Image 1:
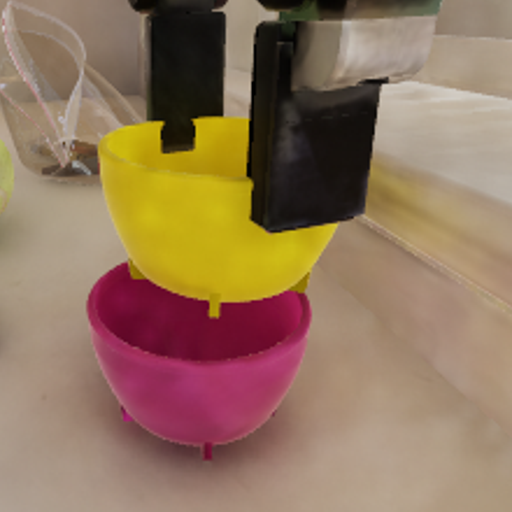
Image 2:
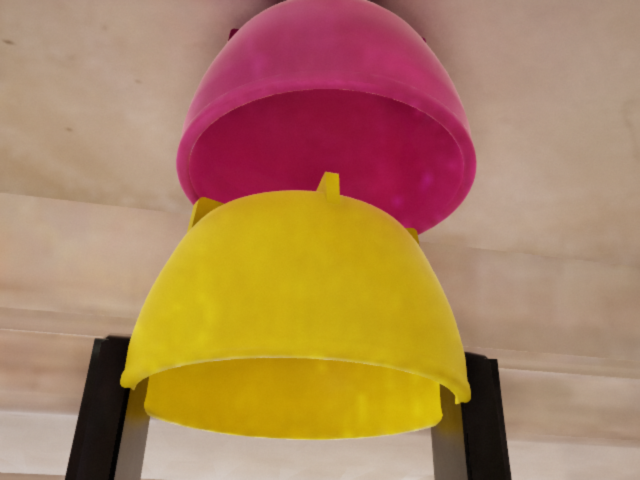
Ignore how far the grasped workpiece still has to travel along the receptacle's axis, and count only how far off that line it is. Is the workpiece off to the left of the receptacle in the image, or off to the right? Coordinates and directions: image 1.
It's off to the right.
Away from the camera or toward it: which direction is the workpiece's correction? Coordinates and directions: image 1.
Away from the camera.
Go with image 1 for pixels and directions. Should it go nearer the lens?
No
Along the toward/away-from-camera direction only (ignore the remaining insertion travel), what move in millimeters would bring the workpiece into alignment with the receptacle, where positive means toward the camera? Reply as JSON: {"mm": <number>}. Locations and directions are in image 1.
{"mm": -2.2}
